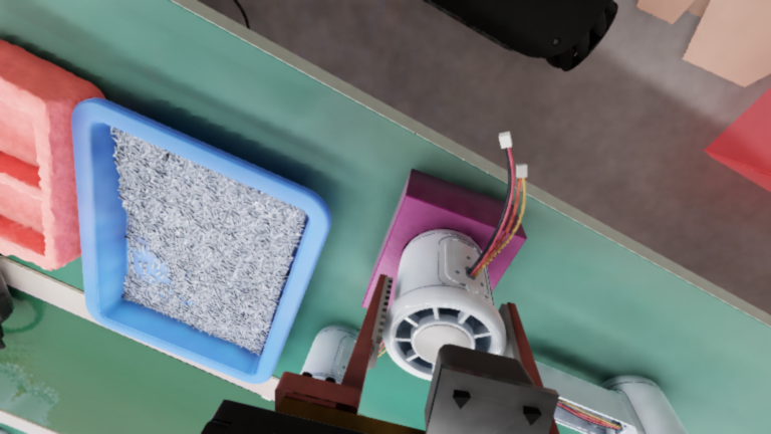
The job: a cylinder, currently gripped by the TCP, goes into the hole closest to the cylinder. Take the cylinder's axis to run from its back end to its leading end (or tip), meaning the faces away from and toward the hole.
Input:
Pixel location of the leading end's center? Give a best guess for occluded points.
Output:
[442, 261]

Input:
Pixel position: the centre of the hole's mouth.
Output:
[441, 264]

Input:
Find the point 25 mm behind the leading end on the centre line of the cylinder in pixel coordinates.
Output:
[442, 288]

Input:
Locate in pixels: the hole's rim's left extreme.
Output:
[399, 263]

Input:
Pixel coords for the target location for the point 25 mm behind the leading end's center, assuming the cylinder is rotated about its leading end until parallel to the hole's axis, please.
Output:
[442, 288]

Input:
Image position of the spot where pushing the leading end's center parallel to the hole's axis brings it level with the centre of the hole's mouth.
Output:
[442, 260]

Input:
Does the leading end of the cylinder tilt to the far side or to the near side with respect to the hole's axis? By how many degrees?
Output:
0 deg

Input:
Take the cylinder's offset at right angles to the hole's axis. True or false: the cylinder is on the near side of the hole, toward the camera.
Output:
True

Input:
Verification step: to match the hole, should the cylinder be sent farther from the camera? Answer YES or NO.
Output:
YES
